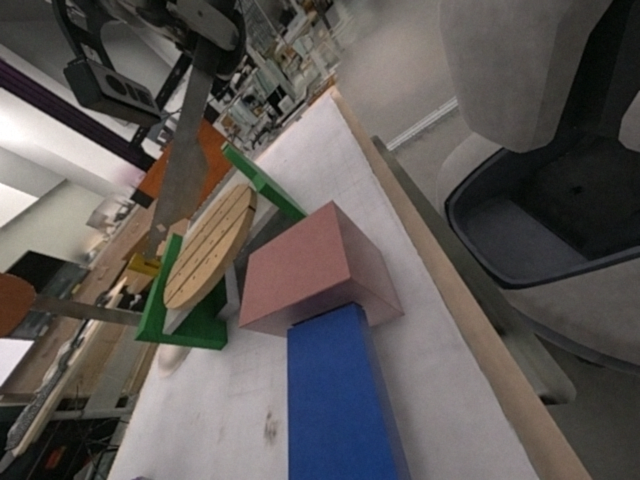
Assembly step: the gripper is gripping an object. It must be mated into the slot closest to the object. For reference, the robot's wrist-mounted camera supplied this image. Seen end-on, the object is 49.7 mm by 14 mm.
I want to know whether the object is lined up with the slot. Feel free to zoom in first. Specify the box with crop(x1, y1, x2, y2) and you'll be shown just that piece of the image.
crop(210, 230, 460, 480)
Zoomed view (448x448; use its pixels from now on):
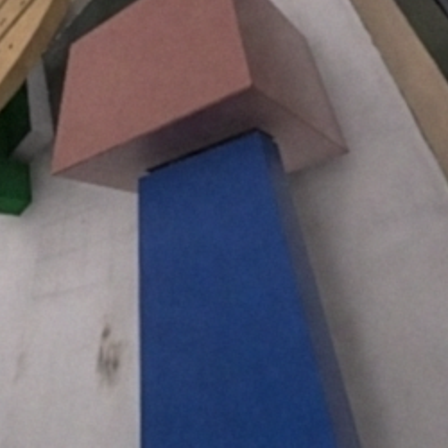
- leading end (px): (204, 161)
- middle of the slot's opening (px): (206, 154)
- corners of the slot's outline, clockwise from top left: (142, 170), (255, 126), (276, 137), (168, 177)
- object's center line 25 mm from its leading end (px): (216, 245)
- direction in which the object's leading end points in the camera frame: [-0.12, -0.74, 0.66]
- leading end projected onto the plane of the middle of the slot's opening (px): (203, 148)

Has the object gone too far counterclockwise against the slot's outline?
No

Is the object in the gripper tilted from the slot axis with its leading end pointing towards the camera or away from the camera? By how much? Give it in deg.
0.5 degrees away

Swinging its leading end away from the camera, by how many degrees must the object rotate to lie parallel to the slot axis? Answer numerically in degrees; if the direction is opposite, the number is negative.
-0.5

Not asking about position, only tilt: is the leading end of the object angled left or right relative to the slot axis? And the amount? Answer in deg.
1.1 degrees left

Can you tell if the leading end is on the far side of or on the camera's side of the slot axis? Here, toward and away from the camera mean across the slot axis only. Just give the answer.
camera's side

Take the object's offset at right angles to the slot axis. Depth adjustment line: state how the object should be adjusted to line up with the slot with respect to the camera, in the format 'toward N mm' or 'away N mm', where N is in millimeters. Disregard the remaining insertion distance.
away 7 mm
